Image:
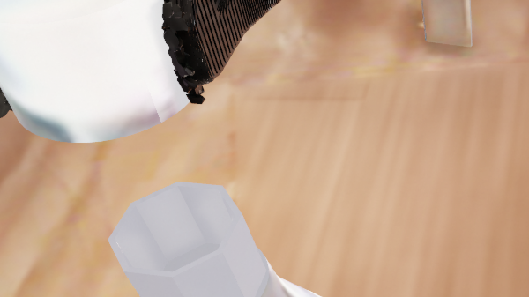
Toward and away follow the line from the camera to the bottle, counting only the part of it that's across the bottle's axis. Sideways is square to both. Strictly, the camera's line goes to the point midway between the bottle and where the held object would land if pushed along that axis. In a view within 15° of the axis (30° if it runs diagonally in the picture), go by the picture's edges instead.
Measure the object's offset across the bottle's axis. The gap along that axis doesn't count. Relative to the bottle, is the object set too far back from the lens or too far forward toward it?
Too far back from the lens, 3.1 mm.

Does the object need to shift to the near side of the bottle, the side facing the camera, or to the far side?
near

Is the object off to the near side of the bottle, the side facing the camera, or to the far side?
far

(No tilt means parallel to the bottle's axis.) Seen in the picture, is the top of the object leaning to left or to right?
right

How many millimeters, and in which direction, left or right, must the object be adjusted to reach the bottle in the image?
1.1 mm, left

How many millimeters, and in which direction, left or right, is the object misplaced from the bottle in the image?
1.1 mm, right

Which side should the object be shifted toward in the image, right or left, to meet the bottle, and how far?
Left, 1.1 mm
